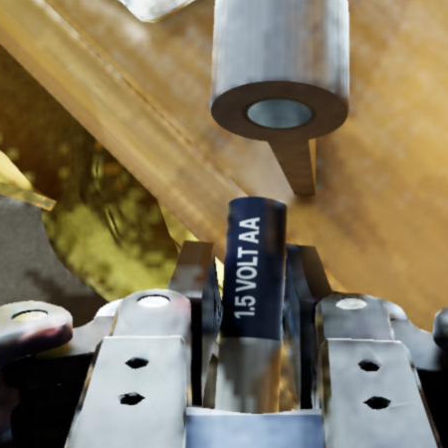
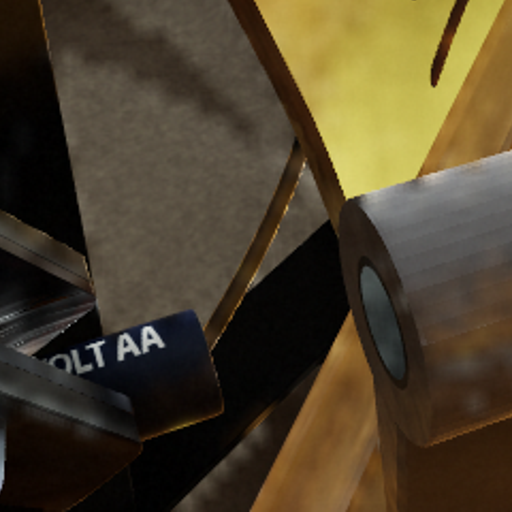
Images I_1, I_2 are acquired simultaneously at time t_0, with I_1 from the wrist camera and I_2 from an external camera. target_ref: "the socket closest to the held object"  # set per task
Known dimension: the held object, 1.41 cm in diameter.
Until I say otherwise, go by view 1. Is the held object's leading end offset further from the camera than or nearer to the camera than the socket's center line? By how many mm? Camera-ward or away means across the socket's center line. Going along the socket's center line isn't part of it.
Further, 2.8 mm
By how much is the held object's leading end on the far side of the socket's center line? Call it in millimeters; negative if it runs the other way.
2.8
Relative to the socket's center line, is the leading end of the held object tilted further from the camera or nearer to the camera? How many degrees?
Nearer, 3 deg
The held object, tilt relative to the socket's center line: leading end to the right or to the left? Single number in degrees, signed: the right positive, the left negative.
1
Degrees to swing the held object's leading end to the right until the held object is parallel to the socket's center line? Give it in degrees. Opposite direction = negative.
-1
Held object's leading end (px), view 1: (257, 203)
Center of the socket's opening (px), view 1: (279, 114)
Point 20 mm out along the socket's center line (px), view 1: (277, 192)
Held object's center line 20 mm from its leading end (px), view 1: (253, 287)
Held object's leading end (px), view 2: (210, 359)
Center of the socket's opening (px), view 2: (382, 322)
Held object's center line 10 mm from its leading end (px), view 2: (134, 384)
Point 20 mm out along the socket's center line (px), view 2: (235, 370)
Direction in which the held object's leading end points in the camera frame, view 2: [0.93, -0.27, 0.26]
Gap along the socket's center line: 22.0 mm
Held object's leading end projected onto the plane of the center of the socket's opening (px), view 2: (369, 308)
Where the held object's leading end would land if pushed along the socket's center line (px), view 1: (260, 118)
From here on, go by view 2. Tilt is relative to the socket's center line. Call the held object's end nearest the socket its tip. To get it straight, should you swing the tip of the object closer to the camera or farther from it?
farther
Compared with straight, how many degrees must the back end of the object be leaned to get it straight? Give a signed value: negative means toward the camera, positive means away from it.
-3°
